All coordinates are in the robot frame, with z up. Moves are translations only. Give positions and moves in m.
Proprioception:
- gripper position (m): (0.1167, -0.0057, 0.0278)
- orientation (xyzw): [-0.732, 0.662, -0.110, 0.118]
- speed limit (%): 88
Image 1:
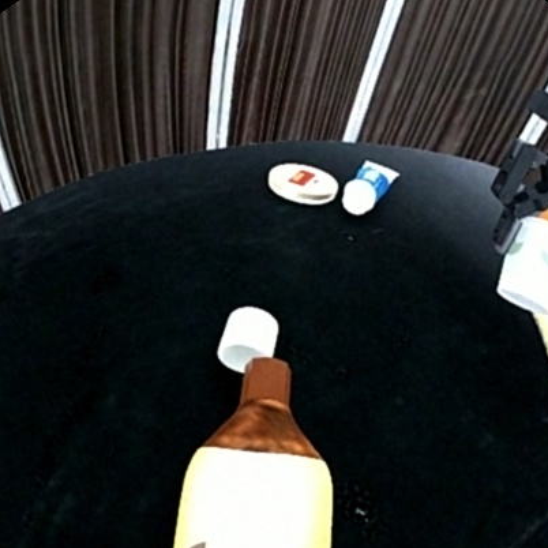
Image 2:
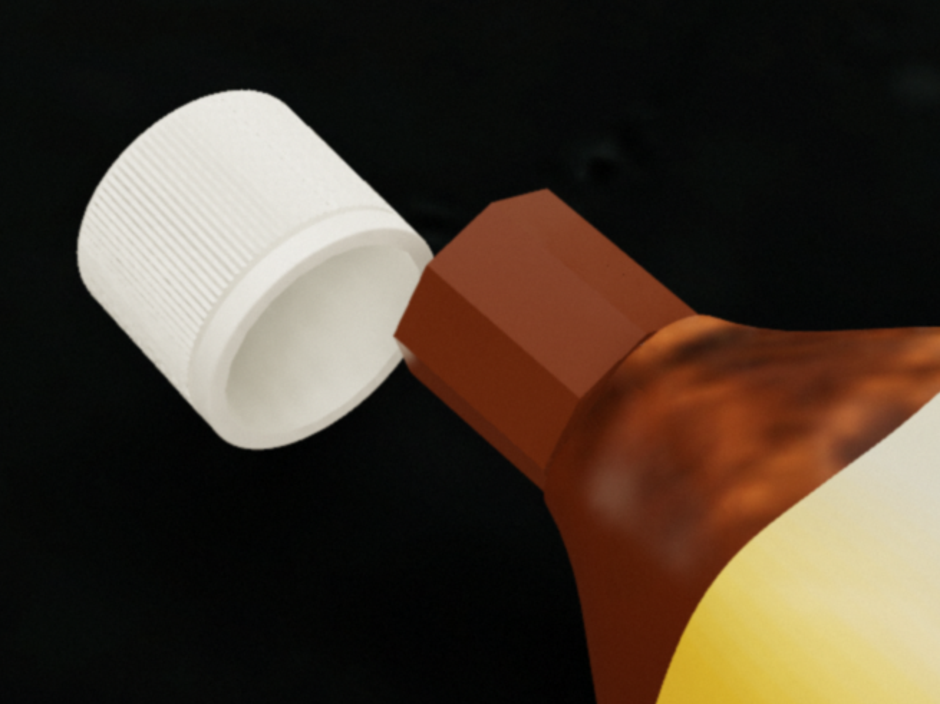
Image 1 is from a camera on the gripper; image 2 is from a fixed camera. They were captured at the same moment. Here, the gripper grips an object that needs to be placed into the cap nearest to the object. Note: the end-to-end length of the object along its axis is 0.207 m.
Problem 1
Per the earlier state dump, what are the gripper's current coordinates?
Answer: (0.1167, -0.0057, 0.0278)
